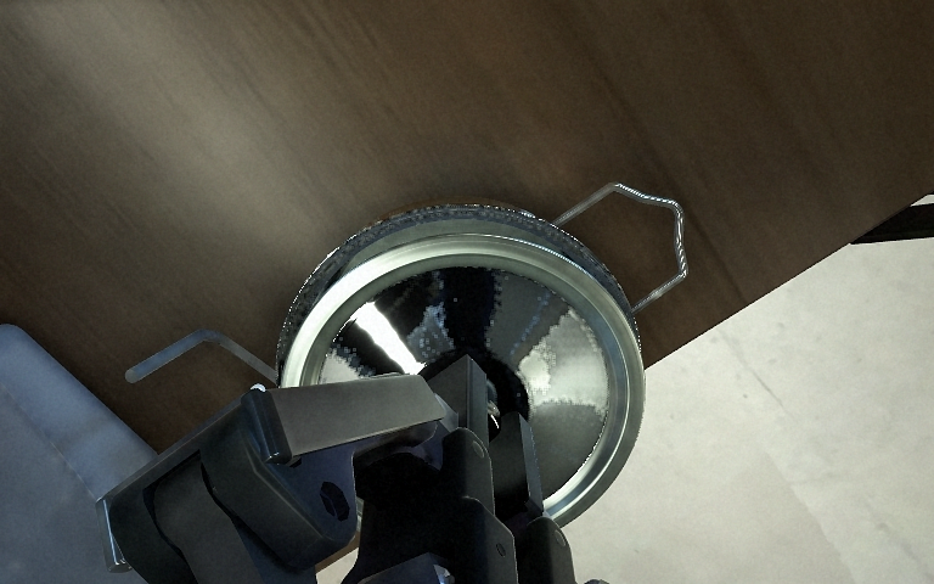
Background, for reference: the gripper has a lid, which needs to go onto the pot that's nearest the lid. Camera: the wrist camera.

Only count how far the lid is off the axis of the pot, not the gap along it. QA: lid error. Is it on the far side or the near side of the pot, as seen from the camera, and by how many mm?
Far side, 6 mm
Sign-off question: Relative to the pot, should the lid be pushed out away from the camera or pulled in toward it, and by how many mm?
In toward the camera, 6 mm
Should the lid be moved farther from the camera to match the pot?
No
